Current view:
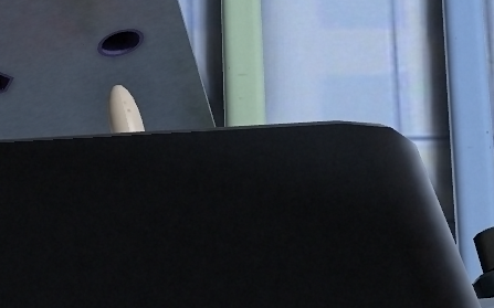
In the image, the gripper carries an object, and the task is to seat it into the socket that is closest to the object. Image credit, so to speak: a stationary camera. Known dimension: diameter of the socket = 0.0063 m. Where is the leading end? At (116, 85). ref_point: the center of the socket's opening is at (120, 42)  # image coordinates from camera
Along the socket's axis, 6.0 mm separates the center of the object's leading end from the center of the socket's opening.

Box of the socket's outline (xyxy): [101, 31, 139, 54]
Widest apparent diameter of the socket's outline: 40 px
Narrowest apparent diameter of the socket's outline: 20 px
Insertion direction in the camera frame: [-0.25, -0.81, 0.53]
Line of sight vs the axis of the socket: 59°
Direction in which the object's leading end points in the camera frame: [-0.22, -0.91, 0.35]
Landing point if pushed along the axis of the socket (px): (106, 54)

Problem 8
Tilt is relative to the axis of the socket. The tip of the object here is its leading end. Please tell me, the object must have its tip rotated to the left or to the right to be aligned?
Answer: To the left.

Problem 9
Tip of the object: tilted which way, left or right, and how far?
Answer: 4° to the right

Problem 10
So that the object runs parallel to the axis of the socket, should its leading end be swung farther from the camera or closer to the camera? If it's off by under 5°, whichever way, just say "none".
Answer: Farther

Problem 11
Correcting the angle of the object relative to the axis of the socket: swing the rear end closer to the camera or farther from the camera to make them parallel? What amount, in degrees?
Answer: 12° closer

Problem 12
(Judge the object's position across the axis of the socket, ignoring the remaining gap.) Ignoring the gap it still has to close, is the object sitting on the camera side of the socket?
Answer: No

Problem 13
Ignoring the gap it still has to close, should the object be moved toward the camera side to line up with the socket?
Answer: Yes
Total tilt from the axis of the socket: 12°
